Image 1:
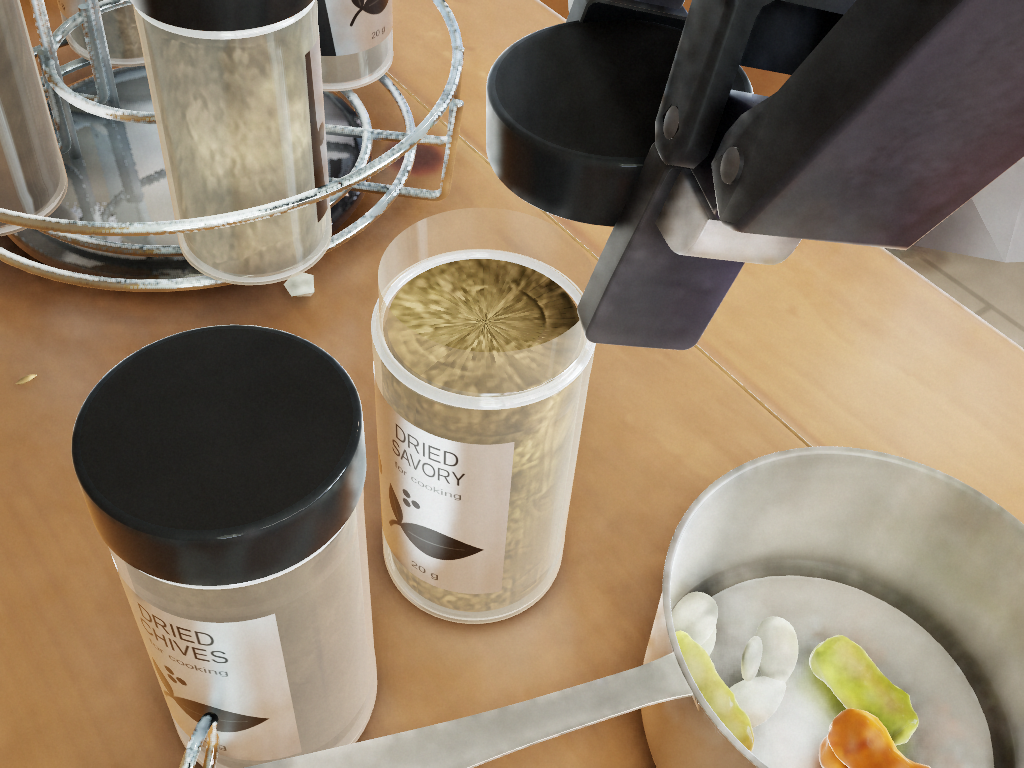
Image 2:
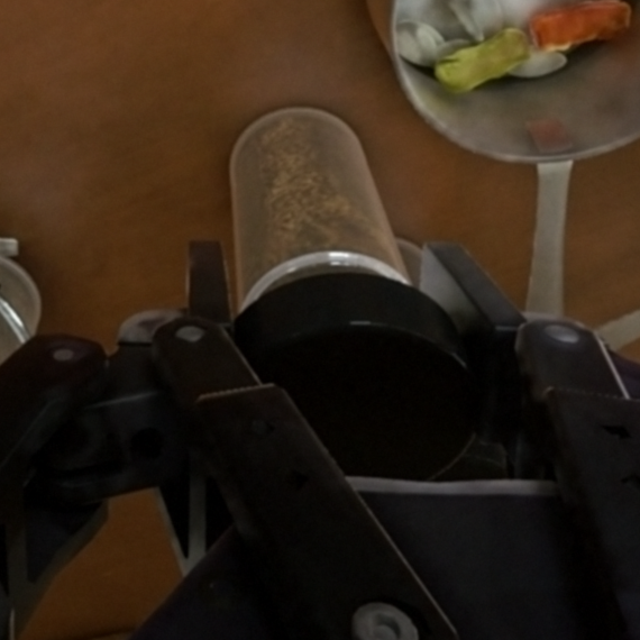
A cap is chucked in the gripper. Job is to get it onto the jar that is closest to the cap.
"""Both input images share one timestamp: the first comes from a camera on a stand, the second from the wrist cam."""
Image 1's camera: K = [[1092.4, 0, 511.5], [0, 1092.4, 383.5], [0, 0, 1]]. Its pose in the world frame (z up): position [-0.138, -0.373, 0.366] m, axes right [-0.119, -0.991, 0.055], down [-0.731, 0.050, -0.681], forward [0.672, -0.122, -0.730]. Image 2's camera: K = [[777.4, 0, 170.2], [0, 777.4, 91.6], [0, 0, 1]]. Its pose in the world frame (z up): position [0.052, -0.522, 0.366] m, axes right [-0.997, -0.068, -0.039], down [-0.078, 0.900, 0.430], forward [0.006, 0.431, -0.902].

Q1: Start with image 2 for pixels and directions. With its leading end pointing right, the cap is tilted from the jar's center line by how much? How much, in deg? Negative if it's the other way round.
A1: 1

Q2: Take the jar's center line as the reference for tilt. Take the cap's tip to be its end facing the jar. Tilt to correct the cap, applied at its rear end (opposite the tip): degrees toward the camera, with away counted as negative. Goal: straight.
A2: 2°

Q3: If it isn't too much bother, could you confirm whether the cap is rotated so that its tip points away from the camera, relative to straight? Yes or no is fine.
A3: No

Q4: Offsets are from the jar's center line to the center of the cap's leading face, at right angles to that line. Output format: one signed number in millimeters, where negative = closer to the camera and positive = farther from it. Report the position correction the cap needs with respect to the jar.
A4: 23.2

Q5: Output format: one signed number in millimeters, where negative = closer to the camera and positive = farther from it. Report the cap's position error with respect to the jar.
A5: -23.2
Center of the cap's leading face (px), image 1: (613, 146)
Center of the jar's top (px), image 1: (484, 317)
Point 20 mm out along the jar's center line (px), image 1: (489, 235)
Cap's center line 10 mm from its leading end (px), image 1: (618, 97)
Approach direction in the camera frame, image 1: [-0.06, 0.68, 0.73]
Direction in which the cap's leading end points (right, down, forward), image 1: [-0.01, 0.68, 0.73]
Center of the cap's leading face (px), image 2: (338, 363)
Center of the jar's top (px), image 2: (330, 331)
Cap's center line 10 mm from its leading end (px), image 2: (346, 408)
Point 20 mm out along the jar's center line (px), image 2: (344, 397)
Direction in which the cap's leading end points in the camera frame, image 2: [0.04, -0.47, 0.88]
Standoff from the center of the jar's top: 33.3 mm
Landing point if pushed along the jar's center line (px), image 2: (315, 253)
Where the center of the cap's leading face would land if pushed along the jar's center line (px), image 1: (593, 288)

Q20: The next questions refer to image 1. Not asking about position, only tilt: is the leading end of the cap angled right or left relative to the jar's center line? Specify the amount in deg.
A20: 3° right

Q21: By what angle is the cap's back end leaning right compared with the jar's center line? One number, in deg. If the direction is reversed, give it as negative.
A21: -3
